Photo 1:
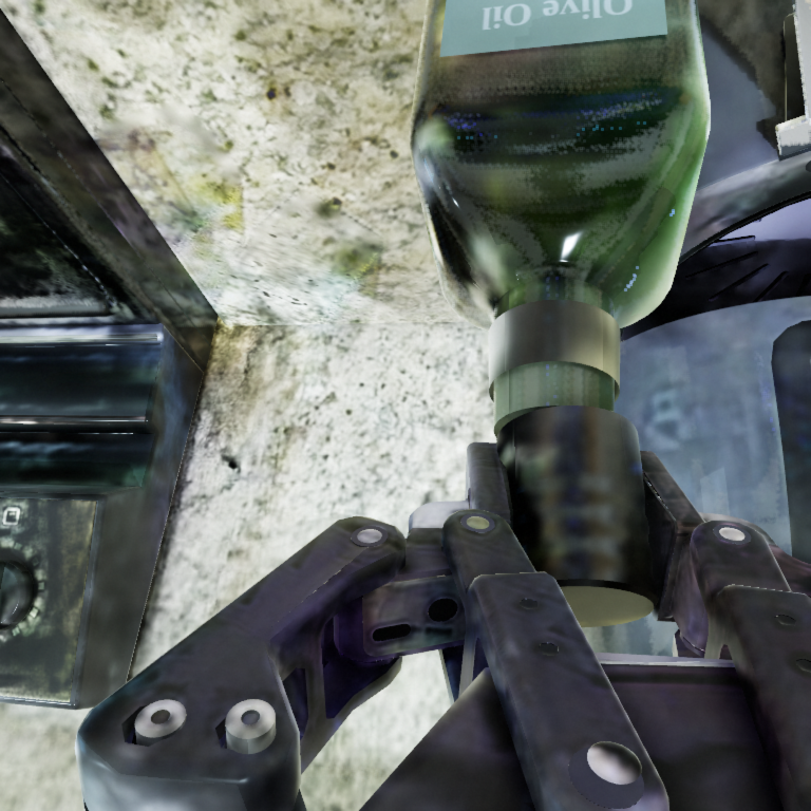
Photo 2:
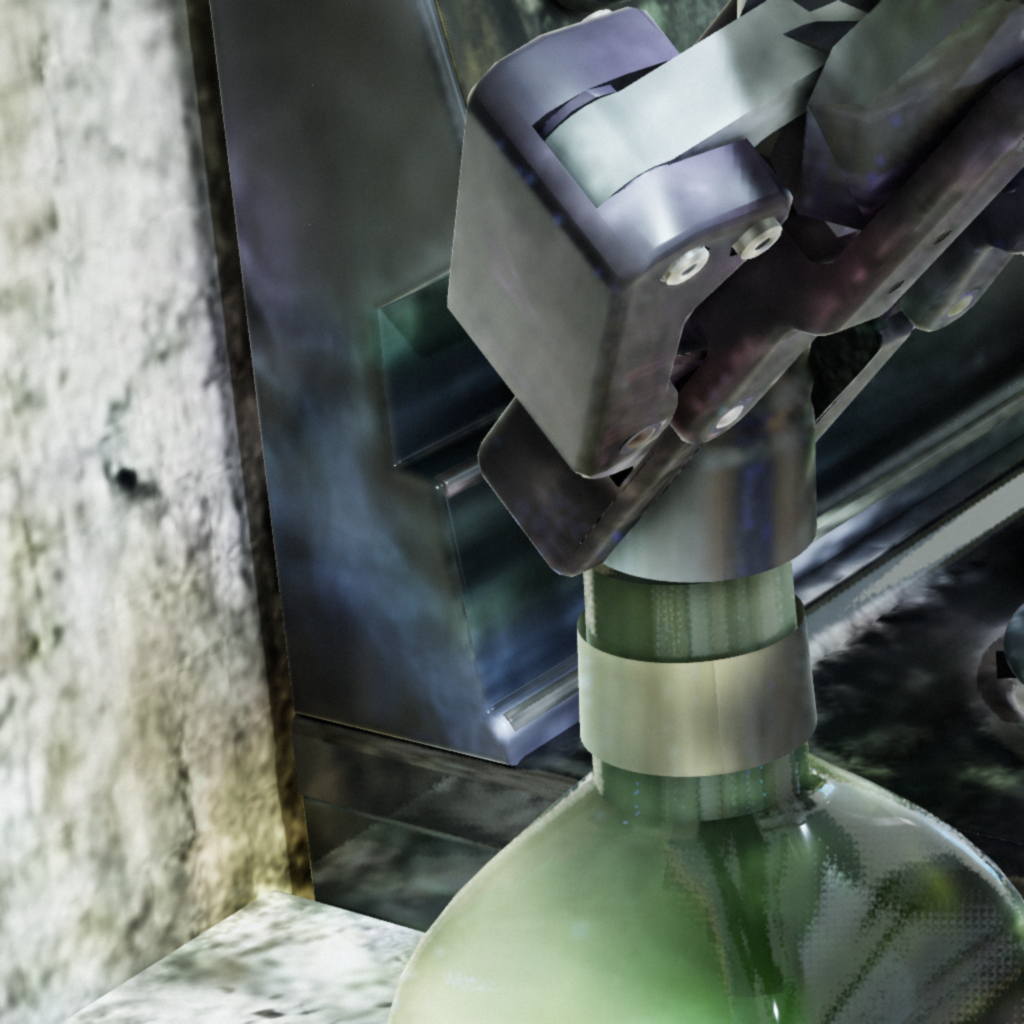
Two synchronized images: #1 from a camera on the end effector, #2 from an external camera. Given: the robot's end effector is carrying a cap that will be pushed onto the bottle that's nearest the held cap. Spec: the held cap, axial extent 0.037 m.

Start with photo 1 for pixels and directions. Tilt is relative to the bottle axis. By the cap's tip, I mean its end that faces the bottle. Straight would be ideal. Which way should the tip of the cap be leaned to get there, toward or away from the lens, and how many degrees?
Toward the lens, 4°
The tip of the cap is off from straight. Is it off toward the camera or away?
away
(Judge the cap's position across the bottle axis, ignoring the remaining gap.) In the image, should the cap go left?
Yes
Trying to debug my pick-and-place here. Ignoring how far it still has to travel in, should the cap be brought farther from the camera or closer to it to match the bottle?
Farther
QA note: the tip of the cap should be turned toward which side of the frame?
Right
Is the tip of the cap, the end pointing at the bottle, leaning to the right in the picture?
No
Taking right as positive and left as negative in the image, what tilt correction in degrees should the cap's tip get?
3°
